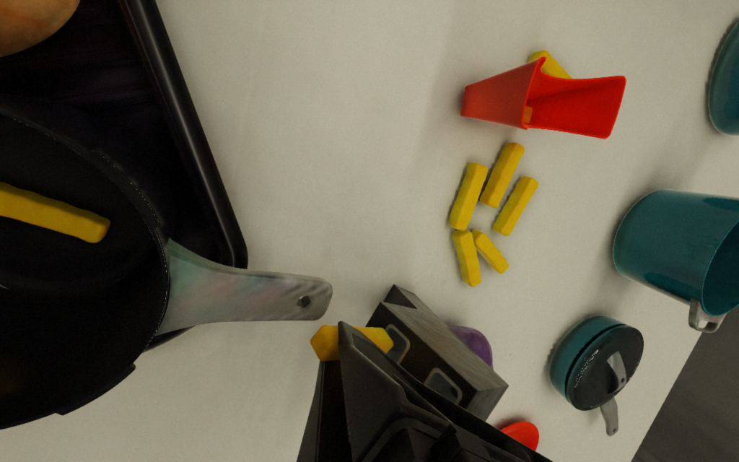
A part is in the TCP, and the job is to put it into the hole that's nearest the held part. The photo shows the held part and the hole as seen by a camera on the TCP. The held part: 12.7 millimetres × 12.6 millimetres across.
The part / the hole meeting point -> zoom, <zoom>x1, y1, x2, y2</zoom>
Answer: <zoom>330, 290, 430, 390</zoom>
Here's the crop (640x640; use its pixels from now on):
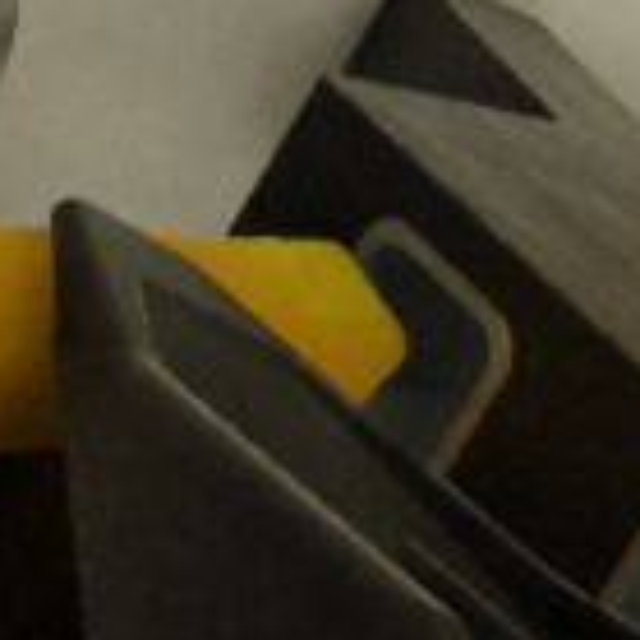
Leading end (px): (348, 336)
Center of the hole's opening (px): (397, 359)
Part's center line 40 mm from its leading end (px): (56, 340)
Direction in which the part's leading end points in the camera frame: [0.57, 0.25, 0.78]
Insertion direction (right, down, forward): [0.63, 0.28, 0.73]
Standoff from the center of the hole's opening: 2.1 mm
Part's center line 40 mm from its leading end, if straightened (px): (30, 315)
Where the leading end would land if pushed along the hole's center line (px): (362, 337)
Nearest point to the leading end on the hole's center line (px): (384, 358)
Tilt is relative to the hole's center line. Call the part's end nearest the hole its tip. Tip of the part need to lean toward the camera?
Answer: Yes
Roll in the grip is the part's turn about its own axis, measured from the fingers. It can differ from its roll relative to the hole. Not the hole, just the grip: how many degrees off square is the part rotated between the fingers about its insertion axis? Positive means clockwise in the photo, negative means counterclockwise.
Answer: 6.4°
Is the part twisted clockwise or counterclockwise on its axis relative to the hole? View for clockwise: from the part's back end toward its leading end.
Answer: Clockwise
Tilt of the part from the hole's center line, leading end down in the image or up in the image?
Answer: Up
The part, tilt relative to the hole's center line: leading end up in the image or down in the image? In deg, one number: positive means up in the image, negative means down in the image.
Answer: 2.3
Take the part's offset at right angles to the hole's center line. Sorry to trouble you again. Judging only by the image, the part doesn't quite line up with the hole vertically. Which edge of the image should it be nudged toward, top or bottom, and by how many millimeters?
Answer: Bottom, 1.6 mm
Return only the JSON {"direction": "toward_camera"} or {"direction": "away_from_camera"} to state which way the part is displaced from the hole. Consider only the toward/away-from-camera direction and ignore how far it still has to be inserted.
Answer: {"direction": "away_from_camera"}
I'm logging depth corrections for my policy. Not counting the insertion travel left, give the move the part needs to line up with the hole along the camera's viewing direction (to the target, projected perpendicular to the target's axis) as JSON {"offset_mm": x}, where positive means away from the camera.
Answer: {"offset_mm": -4.0}
